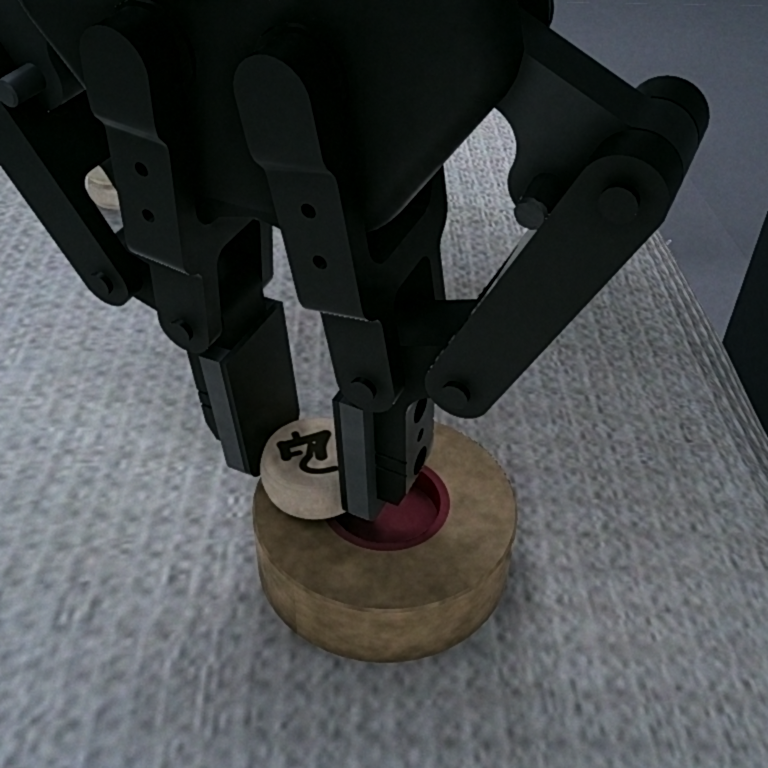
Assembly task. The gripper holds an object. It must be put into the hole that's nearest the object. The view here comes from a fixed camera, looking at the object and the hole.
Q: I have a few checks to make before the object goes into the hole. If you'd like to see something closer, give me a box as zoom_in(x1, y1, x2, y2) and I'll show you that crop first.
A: zoom_in(50, 280, 500, 730)
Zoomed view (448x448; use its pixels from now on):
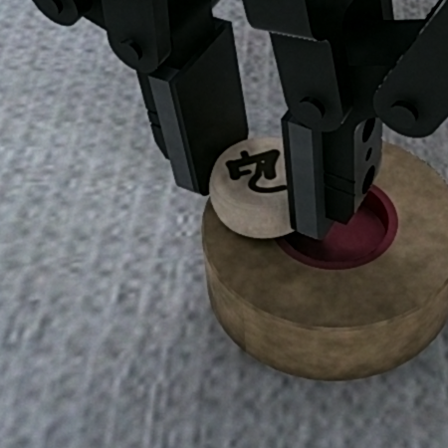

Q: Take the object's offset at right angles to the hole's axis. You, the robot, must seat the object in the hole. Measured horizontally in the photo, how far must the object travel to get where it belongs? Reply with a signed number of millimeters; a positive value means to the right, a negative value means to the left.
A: +16.0 mm

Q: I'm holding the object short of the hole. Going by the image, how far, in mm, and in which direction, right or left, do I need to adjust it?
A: 16.0 mm, right

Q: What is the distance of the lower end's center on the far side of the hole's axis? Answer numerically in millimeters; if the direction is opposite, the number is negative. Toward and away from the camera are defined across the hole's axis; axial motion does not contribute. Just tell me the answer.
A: 1.0
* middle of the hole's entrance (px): (333, 218)
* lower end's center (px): (265, 203)
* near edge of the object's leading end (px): (264, 241)
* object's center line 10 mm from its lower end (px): (264, 172)
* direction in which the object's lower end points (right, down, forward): [-0.02, 0.77, 0.63]
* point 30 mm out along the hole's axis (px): (337, 124)
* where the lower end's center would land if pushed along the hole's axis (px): (266, 216)
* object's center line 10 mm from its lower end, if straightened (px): (264, 172)
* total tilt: 1°
